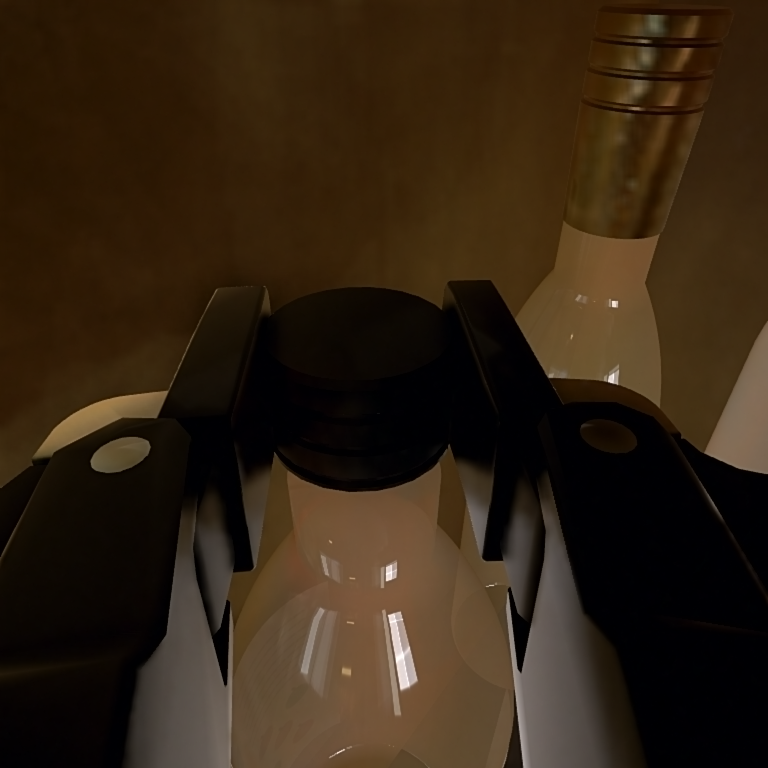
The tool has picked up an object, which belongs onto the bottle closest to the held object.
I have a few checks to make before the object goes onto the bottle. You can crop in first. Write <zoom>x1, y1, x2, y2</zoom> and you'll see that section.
<zoom>210, 240, 560, 590</zoom>
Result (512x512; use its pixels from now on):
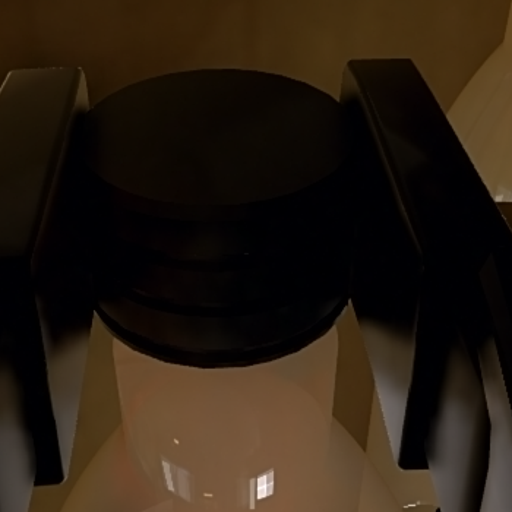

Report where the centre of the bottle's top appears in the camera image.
(225, 335)

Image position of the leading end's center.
(221, 274)

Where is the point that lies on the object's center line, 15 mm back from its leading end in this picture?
(217, 160)

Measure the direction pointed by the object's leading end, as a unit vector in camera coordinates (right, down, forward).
[0.00, 0.82, 0.57]

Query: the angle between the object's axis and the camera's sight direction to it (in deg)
51°

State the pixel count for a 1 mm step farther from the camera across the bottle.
6.4

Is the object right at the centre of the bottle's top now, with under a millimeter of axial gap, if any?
No

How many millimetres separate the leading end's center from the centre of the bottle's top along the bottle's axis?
4.9 mm

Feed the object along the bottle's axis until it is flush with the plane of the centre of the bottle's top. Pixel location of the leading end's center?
(222, 306)

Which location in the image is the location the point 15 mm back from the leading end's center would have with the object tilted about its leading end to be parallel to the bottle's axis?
(218, 162)

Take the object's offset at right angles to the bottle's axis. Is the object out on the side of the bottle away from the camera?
Yes

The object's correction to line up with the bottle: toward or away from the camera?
Toward

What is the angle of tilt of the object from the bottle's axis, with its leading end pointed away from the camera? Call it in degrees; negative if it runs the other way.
-2
